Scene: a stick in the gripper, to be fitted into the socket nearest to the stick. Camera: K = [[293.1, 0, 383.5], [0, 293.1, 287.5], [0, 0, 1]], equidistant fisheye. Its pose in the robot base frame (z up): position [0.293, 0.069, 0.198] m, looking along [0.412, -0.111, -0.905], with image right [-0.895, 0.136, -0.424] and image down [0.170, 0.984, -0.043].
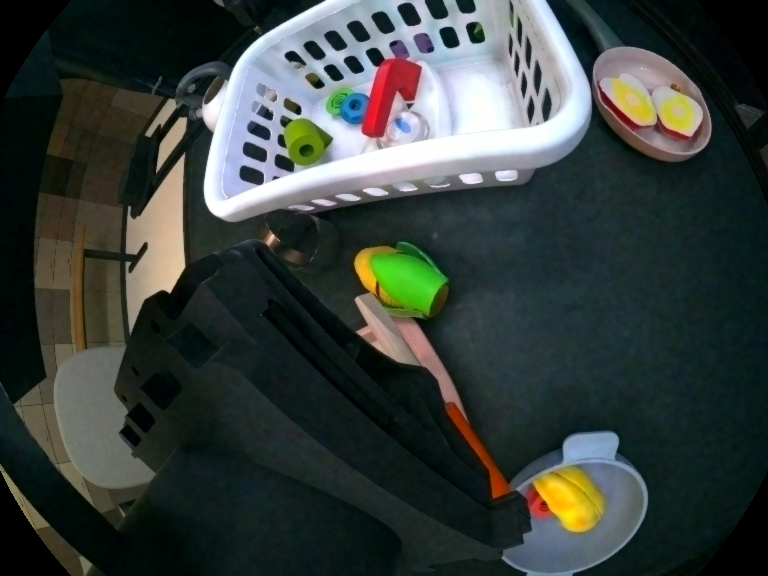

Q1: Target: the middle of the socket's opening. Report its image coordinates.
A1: [306, 150]

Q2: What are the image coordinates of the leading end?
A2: [362, 295]

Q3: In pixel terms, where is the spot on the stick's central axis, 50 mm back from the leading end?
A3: [413, 373]

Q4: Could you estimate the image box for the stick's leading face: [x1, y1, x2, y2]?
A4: [353, 291, 371, 299]

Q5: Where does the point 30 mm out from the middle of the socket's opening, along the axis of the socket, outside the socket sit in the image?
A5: [312, 167]

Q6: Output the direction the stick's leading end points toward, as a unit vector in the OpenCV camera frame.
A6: [-0.54, -0.83, 0.18]

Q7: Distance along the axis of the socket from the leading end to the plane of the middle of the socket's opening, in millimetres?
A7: 156.5 mm

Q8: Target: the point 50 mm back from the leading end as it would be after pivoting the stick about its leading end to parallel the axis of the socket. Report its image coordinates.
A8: [397, 379]

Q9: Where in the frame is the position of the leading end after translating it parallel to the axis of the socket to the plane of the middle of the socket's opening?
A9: [307, 152]

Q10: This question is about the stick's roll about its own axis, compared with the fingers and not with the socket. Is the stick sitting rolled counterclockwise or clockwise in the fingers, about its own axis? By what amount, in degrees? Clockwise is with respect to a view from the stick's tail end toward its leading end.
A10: counterclockwise, 13°

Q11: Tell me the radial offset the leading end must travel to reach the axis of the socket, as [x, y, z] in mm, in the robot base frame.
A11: [-0.4, -0.7, 1.8]

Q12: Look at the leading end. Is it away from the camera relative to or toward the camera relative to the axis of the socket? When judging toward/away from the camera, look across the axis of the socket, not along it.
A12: away

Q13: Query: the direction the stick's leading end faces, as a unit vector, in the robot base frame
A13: [0.41, -0.91, 0.10]

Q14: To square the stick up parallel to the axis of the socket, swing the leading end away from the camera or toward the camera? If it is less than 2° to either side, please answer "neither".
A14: away

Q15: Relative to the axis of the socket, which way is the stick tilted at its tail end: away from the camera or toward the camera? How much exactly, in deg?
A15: away, 18°

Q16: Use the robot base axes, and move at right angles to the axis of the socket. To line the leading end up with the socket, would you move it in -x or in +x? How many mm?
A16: -x, 0.4 mm

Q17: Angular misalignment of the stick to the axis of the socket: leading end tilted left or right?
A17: left

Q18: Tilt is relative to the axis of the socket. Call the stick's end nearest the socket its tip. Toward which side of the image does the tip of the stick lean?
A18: Left

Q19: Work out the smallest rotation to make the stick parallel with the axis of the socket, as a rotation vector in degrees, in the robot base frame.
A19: [19, 8, -1]
